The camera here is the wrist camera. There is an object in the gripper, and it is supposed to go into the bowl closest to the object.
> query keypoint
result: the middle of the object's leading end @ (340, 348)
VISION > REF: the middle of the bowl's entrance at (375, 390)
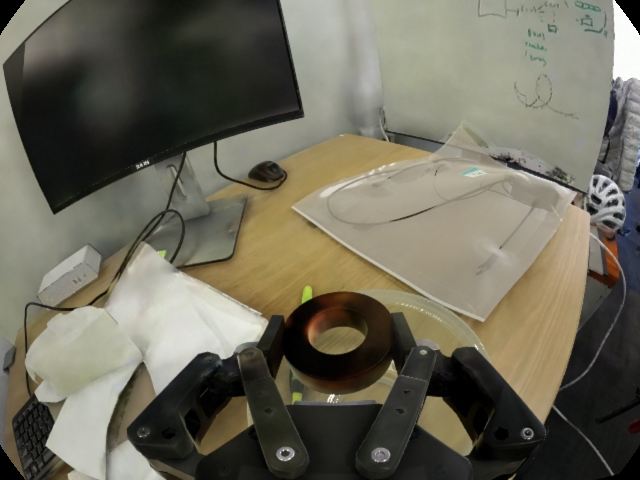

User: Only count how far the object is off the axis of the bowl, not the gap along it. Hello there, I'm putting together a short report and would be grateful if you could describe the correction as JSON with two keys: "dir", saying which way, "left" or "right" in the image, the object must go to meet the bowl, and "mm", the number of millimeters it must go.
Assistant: {"dir": "right", "mm": 19.5}
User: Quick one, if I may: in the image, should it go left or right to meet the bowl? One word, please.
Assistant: right
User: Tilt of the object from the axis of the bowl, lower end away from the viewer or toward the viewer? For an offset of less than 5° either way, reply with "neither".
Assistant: toward
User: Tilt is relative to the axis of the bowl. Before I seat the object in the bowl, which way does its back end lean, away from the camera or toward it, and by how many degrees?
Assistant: Away from the camera, by 9 degrees.
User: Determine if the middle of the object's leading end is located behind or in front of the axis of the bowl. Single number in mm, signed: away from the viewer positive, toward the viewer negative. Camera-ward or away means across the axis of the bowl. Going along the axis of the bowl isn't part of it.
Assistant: 21.1
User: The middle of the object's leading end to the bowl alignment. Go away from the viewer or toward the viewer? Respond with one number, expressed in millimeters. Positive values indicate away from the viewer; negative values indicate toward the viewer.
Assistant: -21.1
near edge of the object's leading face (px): (343, 395)
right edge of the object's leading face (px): (393, 341)
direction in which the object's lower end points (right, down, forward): [0.15, 0.85, 0.50]
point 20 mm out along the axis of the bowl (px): (376, 380)
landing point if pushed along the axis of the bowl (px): (344, 366)
